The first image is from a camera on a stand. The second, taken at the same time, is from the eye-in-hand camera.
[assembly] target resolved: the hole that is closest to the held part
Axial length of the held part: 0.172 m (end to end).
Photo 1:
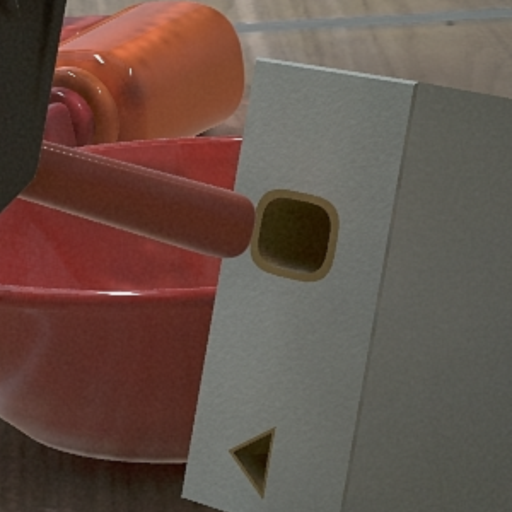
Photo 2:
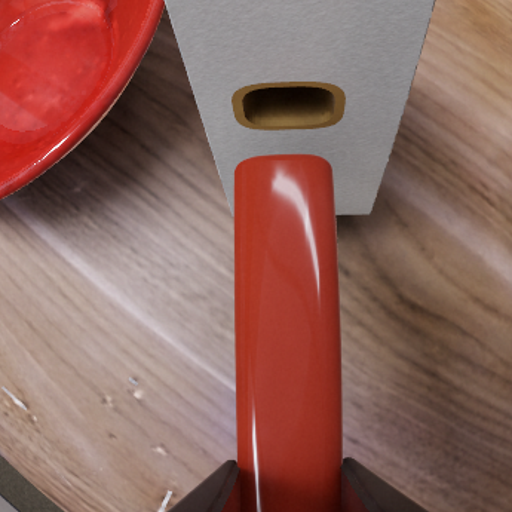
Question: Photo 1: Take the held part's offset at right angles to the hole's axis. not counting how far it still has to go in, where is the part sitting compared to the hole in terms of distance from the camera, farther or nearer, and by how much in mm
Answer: farther, 1.6 mm

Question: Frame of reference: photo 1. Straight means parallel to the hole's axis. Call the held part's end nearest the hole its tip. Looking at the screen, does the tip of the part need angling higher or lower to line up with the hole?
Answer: Higher

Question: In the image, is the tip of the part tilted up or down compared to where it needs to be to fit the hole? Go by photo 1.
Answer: down

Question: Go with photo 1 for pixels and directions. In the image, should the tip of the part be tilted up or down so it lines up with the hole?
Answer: up
